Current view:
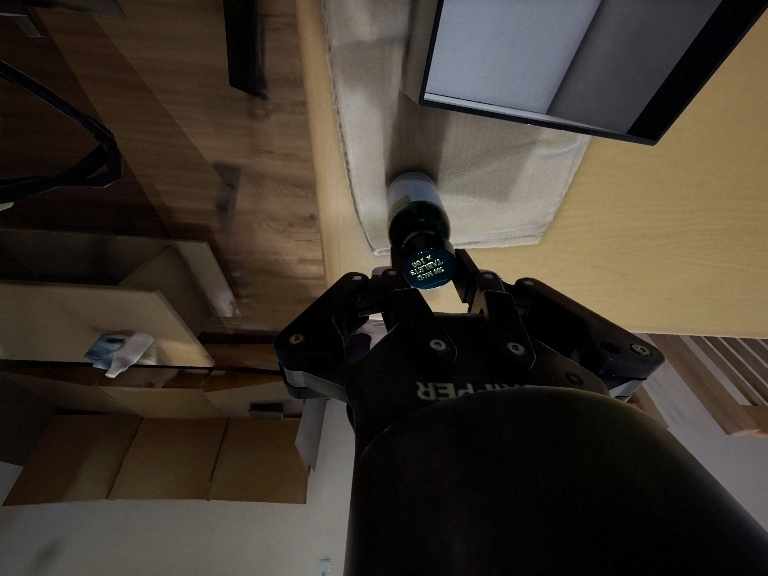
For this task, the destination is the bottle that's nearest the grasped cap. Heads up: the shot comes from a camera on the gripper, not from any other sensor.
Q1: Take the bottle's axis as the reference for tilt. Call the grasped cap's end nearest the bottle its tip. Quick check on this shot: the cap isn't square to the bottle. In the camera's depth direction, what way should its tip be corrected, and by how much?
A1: Away from the camera, 5°

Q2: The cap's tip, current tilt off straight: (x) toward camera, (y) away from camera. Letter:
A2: x

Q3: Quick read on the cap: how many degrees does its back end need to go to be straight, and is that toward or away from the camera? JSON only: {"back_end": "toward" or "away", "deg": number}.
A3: {"back_end": "toward", "deg": 5}

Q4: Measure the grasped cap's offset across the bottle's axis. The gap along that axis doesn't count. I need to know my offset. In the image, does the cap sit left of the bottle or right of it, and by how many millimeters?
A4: Right of it, 1.5 mm

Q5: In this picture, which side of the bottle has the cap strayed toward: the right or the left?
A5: It has strayed toward the right.

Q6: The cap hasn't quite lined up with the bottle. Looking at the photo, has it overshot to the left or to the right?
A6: It has overshot to the right.

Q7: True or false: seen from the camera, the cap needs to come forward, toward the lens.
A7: True

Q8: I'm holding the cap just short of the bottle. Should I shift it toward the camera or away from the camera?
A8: I should shift it toward the camera.

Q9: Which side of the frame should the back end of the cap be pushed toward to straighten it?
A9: Right
